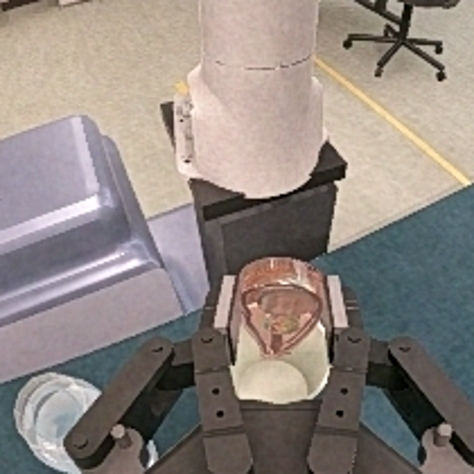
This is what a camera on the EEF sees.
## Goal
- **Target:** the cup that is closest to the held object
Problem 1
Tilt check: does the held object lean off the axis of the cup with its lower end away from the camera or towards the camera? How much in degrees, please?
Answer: away, 1°
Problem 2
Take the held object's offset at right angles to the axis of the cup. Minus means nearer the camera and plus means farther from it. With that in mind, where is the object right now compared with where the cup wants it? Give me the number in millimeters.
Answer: -5 mm
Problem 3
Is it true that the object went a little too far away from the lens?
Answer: No
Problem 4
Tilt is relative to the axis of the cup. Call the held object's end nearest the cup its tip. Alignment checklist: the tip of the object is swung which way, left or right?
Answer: left
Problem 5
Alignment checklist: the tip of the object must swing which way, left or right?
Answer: right
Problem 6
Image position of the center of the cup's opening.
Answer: (271, 353)
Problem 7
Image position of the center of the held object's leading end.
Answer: (270, 351)
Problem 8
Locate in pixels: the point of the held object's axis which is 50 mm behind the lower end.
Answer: (275, 311)
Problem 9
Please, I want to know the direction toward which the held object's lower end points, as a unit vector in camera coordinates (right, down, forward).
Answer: [-0.16, 0.73, 0.66]
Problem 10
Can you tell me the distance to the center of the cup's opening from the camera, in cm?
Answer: 27.5 cm
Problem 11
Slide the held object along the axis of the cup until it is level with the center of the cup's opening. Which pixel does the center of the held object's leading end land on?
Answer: (270, 360)
